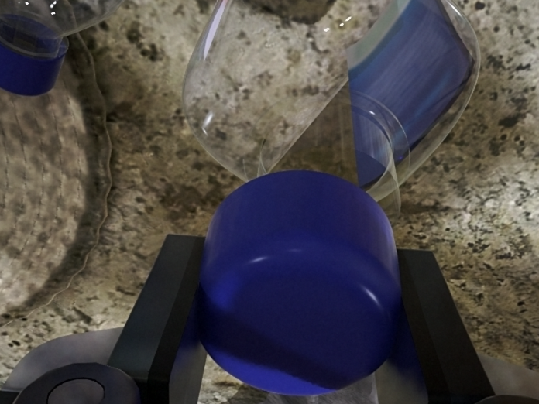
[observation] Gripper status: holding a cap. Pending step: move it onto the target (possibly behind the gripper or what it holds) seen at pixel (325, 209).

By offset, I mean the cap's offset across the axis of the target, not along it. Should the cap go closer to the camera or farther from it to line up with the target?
Closer

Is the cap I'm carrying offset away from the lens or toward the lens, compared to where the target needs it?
It's offset away from the lens.

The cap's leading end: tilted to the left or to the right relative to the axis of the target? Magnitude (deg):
0°

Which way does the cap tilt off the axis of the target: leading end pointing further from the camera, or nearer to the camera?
Further

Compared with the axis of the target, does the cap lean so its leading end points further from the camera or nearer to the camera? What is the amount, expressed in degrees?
Further, 4°

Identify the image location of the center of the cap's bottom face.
(299,250)

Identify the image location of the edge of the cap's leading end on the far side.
(299,319)

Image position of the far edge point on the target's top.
(324,264)

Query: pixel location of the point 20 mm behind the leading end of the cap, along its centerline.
(295,337)

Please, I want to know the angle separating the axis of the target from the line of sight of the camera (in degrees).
37°

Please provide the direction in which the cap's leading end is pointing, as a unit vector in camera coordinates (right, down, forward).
[0.08, -0.59, 0.81]

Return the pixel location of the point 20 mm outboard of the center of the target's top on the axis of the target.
(326,290)

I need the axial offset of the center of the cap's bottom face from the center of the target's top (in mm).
7.8 mm

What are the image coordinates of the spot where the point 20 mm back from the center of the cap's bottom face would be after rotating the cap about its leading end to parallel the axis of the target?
(295,343)

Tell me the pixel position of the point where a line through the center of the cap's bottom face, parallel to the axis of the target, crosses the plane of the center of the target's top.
(300,222)
